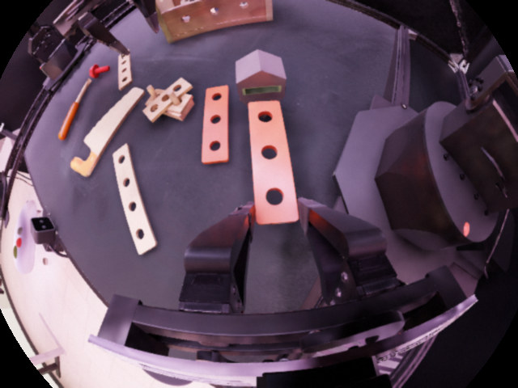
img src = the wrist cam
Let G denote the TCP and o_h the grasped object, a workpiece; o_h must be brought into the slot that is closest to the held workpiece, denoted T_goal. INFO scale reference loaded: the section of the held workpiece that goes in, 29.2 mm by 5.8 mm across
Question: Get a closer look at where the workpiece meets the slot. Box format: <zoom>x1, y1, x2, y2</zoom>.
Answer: <zoom>140, 40, 310, 210</zoom>
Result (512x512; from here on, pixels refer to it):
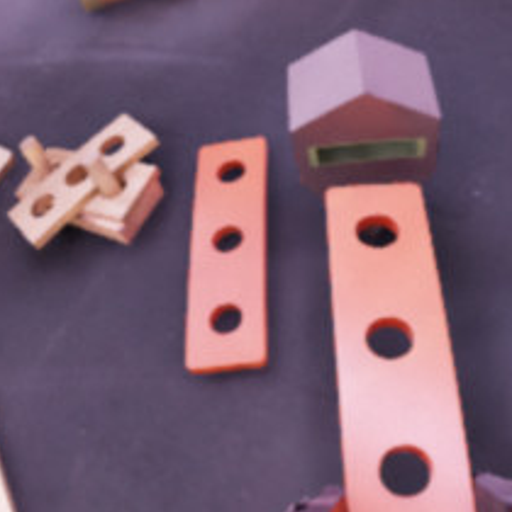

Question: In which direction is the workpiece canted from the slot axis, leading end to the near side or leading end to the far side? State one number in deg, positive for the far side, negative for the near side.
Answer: 4

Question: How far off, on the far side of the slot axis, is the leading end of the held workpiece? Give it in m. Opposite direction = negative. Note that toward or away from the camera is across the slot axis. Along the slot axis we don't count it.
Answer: 0.0041

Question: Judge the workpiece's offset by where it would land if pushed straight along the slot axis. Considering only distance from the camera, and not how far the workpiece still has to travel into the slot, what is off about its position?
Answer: It is too far from the camera

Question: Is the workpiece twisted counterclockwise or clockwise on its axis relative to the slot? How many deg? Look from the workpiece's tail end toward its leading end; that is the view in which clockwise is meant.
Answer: Clockwise, 3 degrees
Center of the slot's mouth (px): (367, 151)
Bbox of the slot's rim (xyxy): [315, 139, 417, 164]
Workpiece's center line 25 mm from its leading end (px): (380, 253)
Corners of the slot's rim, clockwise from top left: (315, 148), (417, 139), (417, 155), (318, 164)
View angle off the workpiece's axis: 48 degrees
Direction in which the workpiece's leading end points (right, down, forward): [-0.08, -0.96, 0.27]
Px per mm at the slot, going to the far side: 2.1
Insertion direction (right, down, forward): [-0.09, -0.97, 0.21]
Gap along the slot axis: 0.0133 m
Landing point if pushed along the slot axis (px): (368, 159)
